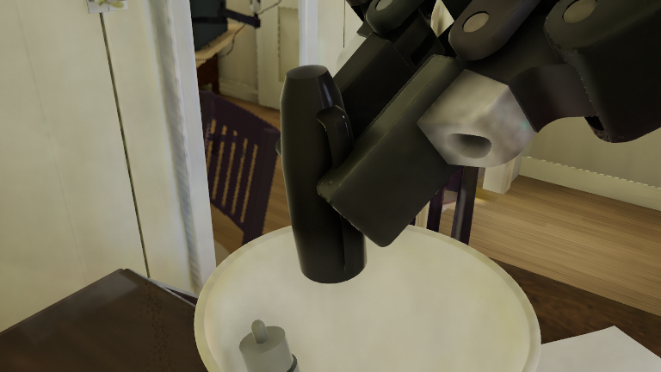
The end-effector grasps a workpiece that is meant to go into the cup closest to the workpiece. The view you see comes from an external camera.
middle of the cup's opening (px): [363, 298]
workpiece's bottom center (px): [333, 260]
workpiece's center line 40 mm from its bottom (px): [312, 112]
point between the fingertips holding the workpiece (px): [326, 195]
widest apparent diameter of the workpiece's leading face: 68 px
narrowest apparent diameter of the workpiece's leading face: 43 px
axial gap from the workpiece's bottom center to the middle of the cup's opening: 15.4 mm
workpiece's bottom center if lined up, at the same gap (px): [365, 250]
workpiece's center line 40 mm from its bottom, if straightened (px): [334, 106]
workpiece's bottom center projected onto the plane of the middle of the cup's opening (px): [333, 309]
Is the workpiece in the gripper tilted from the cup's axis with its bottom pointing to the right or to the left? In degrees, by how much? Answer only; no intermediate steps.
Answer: right, 6.3°
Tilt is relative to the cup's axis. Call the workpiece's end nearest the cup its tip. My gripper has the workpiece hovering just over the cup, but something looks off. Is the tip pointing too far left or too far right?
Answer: Too far right.
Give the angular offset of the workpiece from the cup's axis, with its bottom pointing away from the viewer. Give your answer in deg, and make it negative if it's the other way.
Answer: 5.3
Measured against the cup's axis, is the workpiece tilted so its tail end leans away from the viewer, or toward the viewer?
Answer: toward
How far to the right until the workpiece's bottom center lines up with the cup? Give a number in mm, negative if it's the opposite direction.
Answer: 8.1
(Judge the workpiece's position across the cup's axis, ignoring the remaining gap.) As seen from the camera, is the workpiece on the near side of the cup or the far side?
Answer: near
